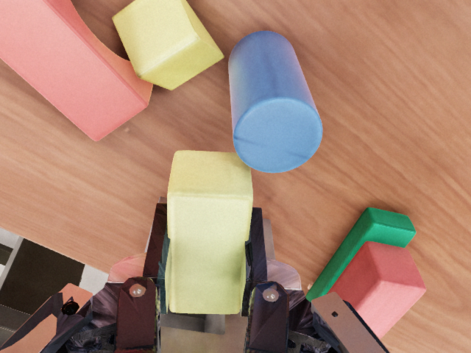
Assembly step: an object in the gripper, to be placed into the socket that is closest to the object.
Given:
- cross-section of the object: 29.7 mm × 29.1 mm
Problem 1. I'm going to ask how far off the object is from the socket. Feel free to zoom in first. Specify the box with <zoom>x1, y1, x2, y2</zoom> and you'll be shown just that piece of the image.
<zoom>90, 113, 330, 353</zoom>
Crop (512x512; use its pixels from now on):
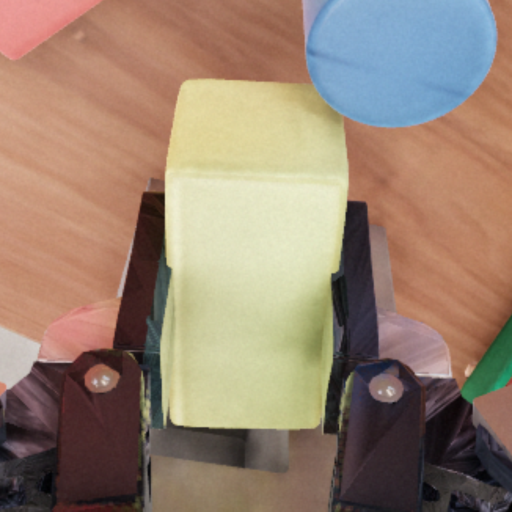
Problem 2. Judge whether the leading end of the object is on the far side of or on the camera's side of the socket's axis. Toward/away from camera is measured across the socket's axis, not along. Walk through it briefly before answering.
Leading end at (247, 372), socket at (220, 398)
Gap along the axis ≈ 9.7 mm
Pushed straight in, it lands at (235, 399)
Its miss has a component of 5.3 px away from the camera
Scale that way ≈ 3.98 px/mm
Offset = 5.3 / 3.98 = 1.3 mm
So: far side
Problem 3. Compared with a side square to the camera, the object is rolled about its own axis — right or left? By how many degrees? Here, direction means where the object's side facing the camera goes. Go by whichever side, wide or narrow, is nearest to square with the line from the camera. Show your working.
Across its leading end, its midline runs from (176, 370) to (318, 374)
Square to the camera, that would run from (176, 369) to (318, 374)
So it's rolled about 0°
So: 0°
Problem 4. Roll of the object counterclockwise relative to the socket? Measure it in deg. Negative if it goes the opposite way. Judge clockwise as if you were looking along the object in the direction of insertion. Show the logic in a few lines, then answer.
Across its leading end, its midline runs from (176, 370) to (318, 374)
Matched to the socket, that would run from (176, 371) to (318, 372)
So it's rolled about 1° clockwise
So: -1
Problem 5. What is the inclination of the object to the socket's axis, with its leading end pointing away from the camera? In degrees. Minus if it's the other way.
-1
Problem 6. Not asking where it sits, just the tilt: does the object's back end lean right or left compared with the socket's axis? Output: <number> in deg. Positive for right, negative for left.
-14
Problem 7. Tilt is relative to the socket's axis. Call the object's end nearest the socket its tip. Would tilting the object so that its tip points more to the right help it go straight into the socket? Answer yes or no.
no
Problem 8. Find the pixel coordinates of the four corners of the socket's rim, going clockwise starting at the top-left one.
(157, 328), (287, 351), (288, 474), (141, 453)
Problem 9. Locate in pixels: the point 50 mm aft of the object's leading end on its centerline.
(257, 174)
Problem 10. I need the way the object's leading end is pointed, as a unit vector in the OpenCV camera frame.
[-0.07, 0.83, 0.55]
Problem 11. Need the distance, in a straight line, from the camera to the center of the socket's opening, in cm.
19.9 cm
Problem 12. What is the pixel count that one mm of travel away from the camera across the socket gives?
4.0
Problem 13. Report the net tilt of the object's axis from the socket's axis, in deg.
14°
